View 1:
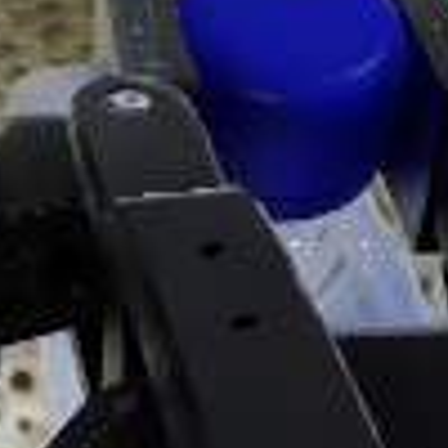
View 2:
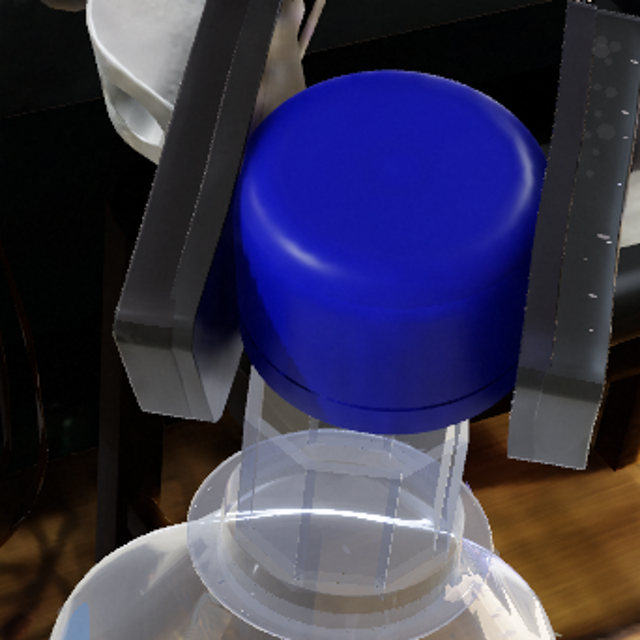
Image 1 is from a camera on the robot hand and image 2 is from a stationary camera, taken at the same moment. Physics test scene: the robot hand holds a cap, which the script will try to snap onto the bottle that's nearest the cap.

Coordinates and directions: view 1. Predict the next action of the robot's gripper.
Swing the cap's top 14° nearer to the camera, pivoting on its lower end. Move the cap 1.9 mm to the right. Then guide it straight on.
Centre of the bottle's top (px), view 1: (272, 182)
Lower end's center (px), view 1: (267, 135)
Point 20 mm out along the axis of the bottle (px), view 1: (289, 101)
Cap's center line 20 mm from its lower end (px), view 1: (286, 12)
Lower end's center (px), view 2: (390, 314)
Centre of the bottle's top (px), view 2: (359, 399)
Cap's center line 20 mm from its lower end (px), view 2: (396, 172)
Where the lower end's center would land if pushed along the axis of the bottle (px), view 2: (377, 405)
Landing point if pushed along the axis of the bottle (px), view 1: (258, 180)
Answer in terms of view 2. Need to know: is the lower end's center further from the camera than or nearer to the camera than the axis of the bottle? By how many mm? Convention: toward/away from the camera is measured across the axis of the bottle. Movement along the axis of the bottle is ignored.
Nearer, 0.5 mm
